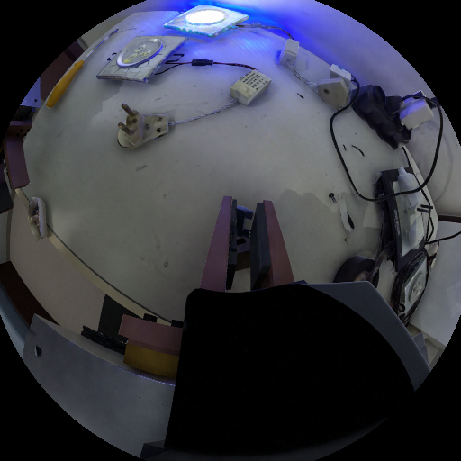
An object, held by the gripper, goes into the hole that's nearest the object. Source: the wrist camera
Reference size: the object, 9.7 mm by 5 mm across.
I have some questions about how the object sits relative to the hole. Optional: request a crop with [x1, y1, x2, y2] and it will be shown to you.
[200, 180, 300, 280]
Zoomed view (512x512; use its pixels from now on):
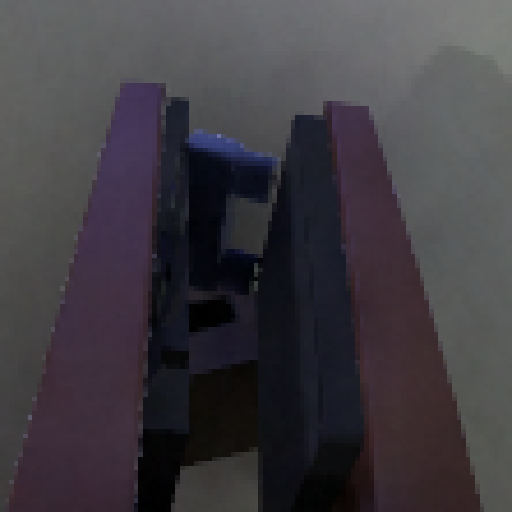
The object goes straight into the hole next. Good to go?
No. Swing the object's back end 12° left and 4° to the far side, pivoting on its leading end. Twist it 33° counterclockwise, as seen from its back end. Shift the object 2.7 mm left and 6.4 mm to the far side. Then slide it straight in.
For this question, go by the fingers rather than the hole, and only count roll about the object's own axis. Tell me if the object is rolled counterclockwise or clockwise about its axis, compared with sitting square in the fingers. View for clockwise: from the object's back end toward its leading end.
Clockwise
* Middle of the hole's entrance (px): [192, 317]
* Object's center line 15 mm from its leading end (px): [227, 174]
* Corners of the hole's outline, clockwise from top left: [147, 313], [227, 294], [239, 321], [156, 341]
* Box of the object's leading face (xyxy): [166, 262, 255, 305]
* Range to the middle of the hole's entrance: 10.9 cm
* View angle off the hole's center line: 52°
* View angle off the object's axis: 50°
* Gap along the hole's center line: 9.3 mm
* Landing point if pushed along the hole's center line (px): [218, 347]
